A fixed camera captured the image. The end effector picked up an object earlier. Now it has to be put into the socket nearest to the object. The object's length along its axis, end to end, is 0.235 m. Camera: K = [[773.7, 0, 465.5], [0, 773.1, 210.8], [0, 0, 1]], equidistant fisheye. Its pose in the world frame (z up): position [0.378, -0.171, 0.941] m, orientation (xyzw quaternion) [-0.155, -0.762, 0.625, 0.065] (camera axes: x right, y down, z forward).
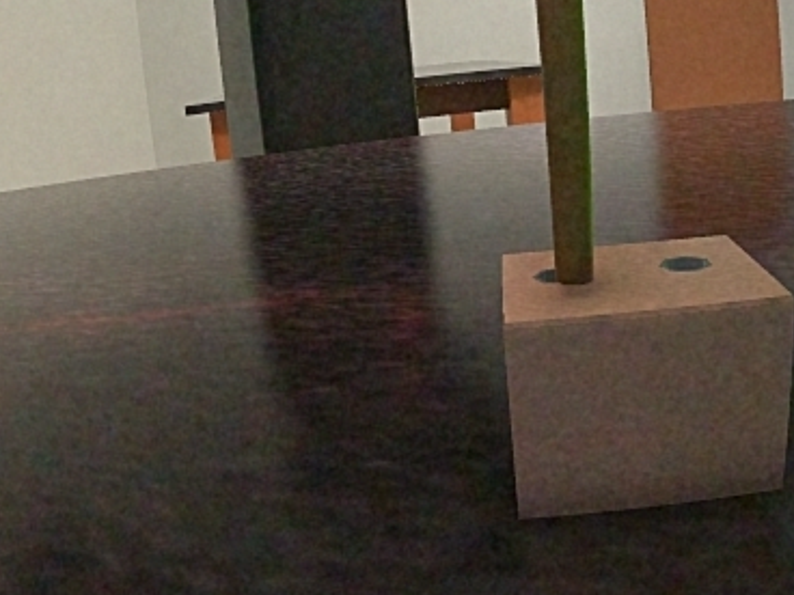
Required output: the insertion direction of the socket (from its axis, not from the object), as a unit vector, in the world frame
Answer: [0.00, 0.00, -1.00]

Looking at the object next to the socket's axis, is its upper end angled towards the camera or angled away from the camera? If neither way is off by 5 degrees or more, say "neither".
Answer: neither

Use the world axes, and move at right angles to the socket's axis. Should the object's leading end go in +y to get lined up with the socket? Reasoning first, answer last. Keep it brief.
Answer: Move right ≈ -1.8 mm, along [-0.91, 0.42, 0.00]
Move away from the camera ≈ 4.8 mm, along [-0.42, -0.91, 0.00]
y: -1.8 × 0.42 + 4.8 × -0.91 = -5.1 mm
=> No

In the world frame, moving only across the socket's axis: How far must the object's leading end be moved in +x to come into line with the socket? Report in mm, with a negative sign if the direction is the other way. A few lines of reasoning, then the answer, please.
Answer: Move right ≈ -1.8 mm, along [-0.91, 0.42, 0.00]
Move away from the camera ≈ 4.8 mm, along [-0.42, -0.91, 0.00]
x: -1.8 × -0.91 + 4.8 × -0.42 = -0.4 mm
=> -0.4

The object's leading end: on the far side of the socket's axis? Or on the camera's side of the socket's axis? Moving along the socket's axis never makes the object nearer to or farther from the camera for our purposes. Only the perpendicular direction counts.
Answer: Camera's side

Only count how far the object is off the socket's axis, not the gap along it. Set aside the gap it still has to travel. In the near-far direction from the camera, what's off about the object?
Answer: It's too near the camera.

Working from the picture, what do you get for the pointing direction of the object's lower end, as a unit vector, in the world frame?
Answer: [0.02, -0.01, -1.00]
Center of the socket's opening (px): [560, 275]
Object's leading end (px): [575, 279]
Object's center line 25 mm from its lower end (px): [563, 59]
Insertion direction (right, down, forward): [0.09, 0.97, 0.21]
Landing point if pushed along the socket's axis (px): [576, 286]
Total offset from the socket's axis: 5.1 mm
